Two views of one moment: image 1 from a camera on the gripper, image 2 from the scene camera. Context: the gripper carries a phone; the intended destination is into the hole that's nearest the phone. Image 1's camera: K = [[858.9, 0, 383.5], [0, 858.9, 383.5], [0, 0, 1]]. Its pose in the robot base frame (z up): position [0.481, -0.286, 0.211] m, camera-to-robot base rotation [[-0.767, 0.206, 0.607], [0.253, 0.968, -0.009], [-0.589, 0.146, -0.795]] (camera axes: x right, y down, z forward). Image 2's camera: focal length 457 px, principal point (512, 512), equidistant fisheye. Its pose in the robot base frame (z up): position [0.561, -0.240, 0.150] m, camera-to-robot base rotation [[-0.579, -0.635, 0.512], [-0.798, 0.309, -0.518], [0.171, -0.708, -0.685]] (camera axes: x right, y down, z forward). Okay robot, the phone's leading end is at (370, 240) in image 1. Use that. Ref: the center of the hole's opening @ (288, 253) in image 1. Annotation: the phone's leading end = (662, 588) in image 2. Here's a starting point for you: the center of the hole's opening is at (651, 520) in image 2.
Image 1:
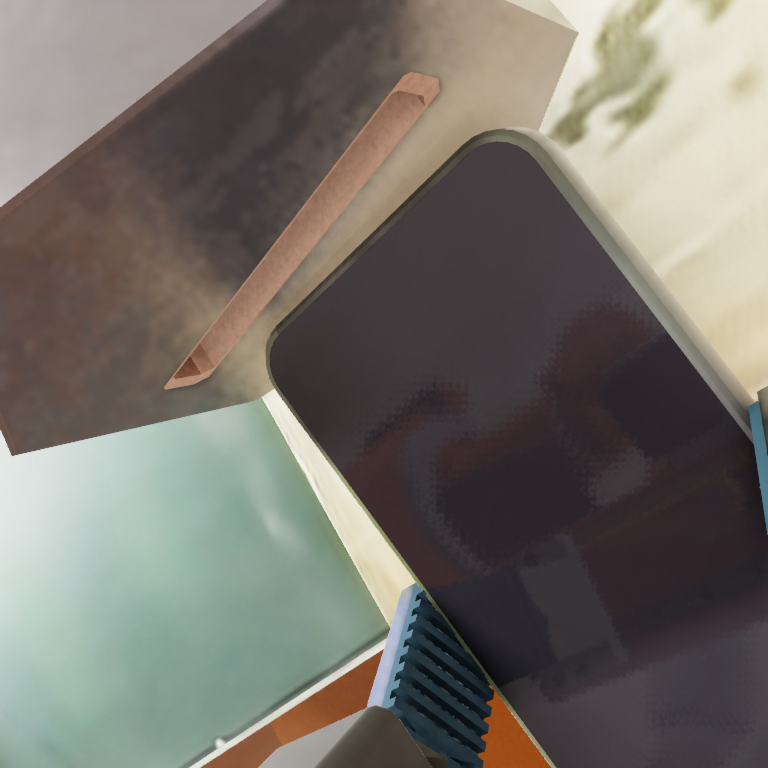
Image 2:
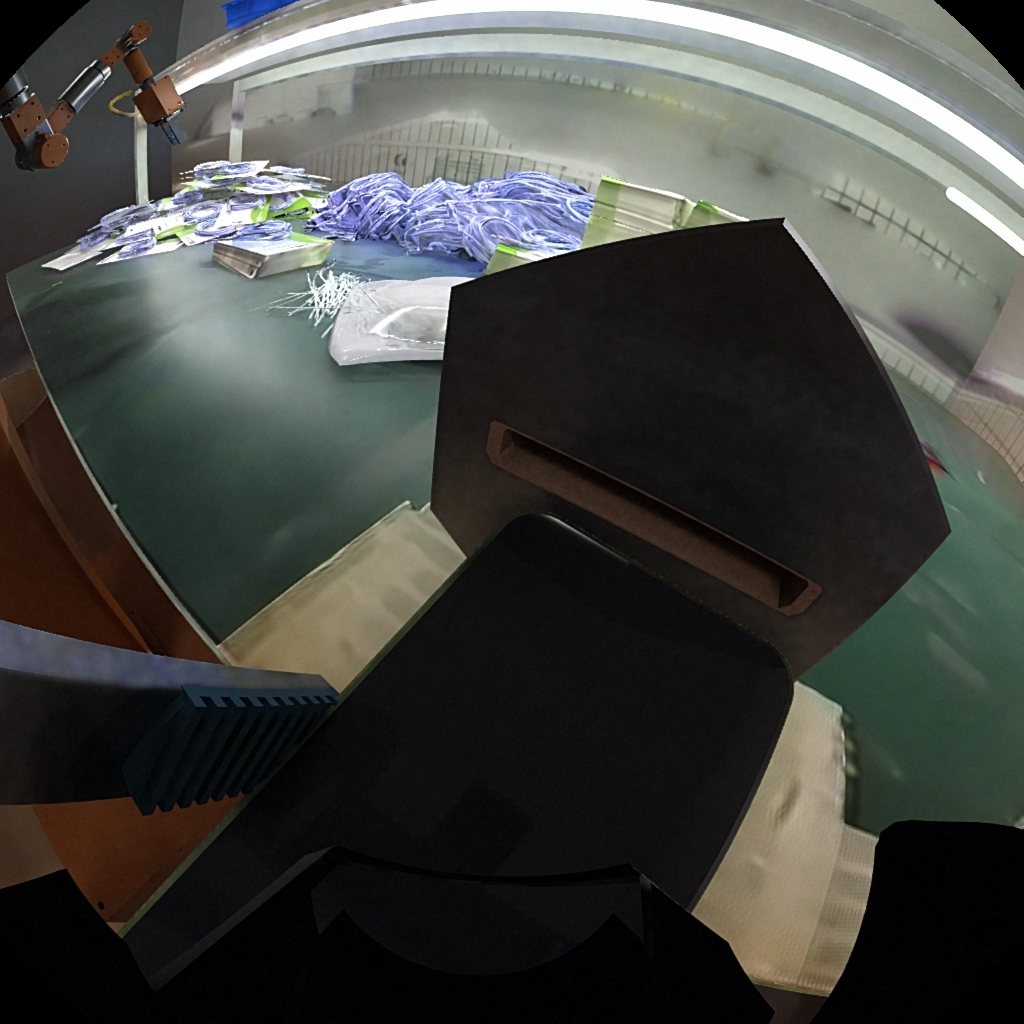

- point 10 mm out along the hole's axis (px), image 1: (315, 292)
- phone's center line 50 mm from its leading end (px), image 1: (521, 443)
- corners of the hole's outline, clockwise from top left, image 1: (394, 89), (432, 97), (210, 372), (171, 379)
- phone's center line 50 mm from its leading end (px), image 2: (544, 771)
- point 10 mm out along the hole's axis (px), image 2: (639, 546)
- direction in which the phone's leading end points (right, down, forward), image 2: [0.59, -0.63, 0.52]
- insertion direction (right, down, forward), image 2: [0.48, -0.55, 0.68]
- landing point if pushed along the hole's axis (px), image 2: (668, 572)
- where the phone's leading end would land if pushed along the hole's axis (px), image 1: (354, 218)
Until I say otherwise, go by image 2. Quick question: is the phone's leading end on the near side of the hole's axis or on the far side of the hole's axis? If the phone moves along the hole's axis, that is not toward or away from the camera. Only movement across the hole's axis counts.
far side
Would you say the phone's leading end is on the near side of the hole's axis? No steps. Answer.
no
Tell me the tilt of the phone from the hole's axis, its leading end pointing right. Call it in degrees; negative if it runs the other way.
+7
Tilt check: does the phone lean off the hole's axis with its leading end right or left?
right
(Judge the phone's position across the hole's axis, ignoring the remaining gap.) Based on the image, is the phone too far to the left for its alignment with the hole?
No
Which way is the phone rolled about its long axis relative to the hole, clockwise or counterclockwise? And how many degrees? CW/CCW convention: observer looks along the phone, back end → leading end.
counterclockwise, 1°
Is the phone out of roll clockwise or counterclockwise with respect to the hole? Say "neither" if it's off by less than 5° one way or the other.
neither
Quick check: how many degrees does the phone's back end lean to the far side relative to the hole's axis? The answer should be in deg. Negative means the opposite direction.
+10
